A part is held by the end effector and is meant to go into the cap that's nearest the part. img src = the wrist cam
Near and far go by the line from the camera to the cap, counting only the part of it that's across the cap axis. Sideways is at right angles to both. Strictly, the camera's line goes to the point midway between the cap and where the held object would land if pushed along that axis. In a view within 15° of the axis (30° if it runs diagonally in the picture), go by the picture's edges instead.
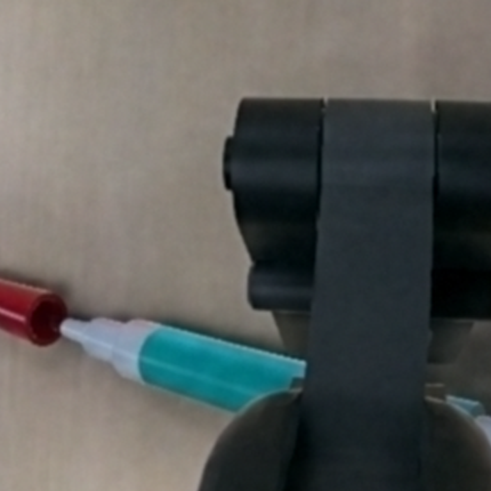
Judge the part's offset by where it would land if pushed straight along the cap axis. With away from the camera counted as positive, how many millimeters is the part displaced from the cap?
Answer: 1.9 mm
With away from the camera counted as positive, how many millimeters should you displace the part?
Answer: -1.9 mm
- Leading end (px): x=52, y=322
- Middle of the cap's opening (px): x=47, y=320
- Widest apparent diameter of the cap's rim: 42 px
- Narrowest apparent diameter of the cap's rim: 31 px
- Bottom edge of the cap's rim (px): x=40, y=339
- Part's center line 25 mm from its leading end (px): x=109, y=340
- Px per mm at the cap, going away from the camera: 2.5
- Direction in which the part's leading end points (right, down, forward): [-0.67, -0.07, 0.74]
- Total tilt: 1°
